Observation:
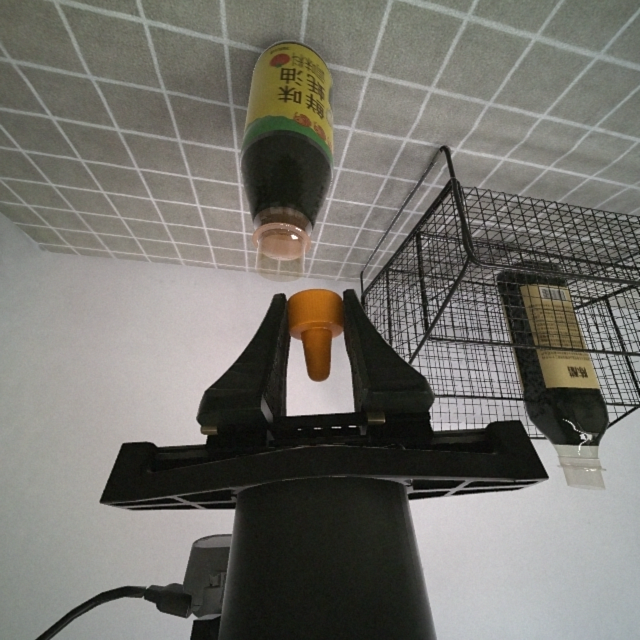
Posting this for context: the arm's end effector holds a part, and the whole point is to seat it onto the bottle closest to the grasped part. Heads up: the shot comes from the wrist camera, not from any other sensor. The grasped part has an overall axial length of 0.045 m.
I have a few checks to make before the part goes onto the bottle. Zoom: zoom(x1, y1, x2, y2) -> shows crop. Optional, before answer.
zoom(180, 220, 430, 470)
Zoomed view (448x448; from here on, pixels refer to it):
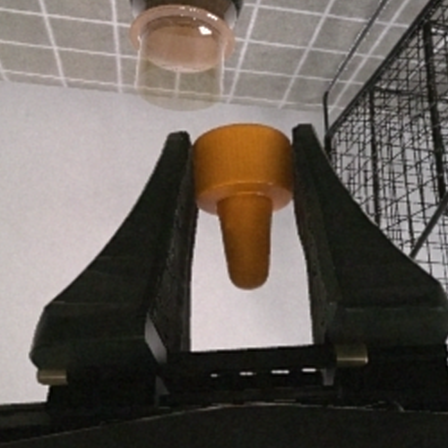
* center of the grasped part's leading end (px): (241, 148)
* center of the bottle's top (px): (182, 49)
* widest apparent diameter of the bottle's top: 88 px
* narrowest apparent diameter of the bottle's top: 51 px
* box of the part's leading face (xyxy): [190, 122, 291, 169]
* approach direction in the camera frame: [0.02, -0.94, 0.35]
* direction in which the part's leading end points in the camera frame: [-0.06, -0.91, 0.41]
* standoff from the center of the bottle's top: 25 mm
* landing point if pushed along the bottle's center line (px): (242, 79)
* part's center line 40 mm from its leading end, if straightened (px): (238, 275)

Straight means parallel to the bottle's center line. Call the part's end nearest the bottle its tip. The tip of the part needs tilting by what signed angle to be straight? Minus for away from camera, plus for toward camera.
+4°

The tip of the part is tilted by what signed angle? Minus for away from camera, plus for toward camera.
-4°

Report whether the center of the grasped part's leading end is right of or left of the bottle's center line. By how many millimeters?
right, 20 mm

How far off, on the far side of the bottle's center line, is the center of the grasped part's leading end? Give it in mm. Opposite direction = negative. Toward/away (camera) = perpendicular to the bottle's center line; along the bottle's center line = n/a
15

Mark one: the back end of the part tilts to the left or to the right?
right

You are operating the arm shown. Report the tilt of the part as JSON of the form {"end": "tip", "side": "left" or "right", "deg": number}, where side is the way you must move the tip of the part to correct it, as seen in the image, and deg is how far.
{"end": "tip", "side": "right", "deg": 4}
